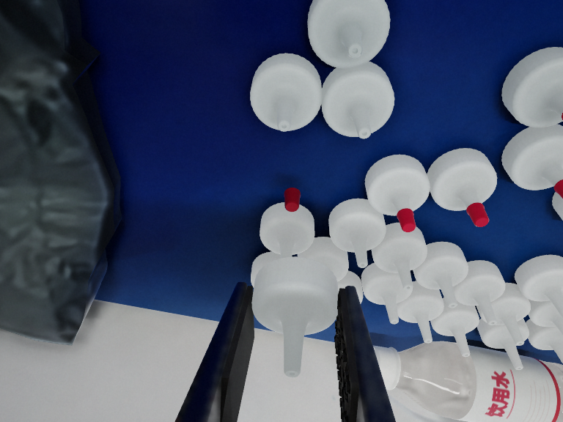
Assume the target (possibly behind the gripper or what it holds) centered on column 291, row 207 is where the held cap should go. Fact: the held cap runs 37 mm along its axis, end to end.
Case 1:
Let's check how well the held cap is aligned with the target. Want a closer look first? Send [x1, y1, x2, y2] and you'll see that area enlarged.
[210, 140, 450, 380]
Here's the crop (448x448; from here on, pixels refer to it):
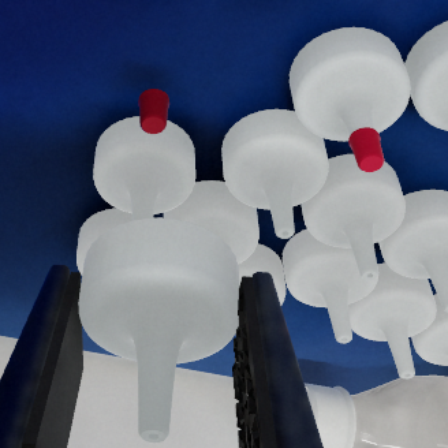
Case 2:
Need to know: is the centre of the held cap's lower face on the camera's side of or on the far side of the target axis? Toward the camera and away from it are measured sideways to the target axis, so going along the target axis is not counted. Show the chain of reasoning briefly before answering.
Leading end at [161, 269], target at [153, 125]
Gap along the axis ≈ 42.3 mm
Pushed straight on, it lands at [162, 139]
Its miss has a component of 13.6 px away from the camera
Scale that way ≈ 2.96 px/mm
Offset = 13.6 / 2.96 = 4.6 mm
So: Far side
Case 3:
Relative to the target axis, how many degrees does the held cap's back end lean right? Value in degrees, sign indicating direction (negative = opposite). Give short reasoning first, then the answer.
Leading end at [161, 269]
30 mm back along its center line: [155, 398]
If it were straight, that would be at [159, 398]
The difference has a component of 4.2 px left
At about 5.43 px/mm, that's 4.2 / 5.43 = 0.8 mm
Its back end leans asin(0.8 / 30) = 2° that way, so its leading end points right
So: -2
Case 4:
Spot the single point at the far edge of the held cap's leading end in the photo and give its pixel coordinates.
[159, 316]
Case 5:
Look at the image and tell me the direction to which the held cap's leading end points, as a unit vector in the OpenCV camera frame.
[0.06, -0.65, 0.76]
